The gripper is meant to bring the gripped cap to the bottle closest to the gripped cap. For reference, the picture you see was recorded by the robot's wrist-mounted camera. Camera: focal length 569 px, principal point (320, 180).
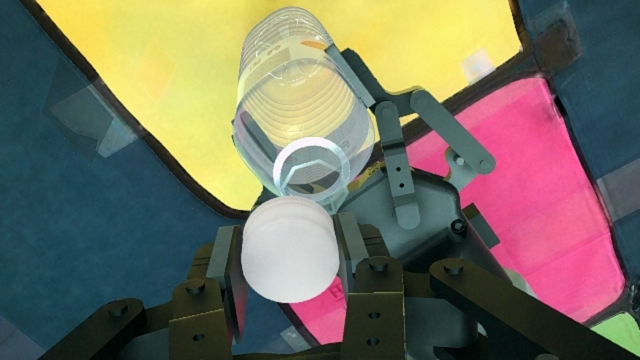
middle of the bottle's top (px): (314, 190)
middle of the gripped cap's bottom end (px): (289, 237)
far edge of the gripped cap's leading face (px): (295, 276)
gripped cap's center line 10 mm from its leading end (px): (290, 252)
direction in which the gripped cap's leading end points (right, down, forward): [-0.07, -0.39, 0.92]
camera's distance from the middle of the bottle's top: 21.9 cm
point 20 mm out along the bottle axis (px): (320, 217)
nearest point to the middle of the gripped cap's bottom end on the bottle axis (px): (321, 227)
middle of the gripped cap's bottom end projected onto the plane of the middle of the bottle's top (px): (285, 200)
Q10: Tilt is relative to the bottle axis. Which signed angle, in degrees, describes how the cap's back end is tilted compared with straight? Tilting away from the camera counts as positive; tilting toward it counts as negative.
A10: -4°
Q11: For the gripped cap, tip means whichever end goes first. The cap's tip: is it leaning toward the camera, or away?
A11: away
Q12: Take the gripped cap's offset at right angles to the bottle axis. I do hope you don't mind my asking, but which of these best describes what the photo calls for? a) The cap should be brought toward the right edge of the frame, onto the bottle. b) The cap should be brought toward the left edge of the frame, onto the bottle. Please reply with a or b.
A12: a
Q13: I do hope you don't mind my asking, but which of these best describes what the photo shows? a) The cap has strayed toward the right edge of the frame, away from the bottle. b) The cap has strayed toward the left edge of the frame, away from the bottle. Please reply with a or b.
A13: b
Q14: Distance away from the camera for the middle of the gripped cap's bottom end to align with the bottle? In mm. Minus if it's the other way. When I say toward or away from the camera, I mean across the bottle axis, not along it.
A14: -2.4
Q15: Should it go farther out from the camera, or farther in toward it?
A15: Farther in toward the camera, 2.4 mm.
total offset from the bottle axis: 11.8 mm
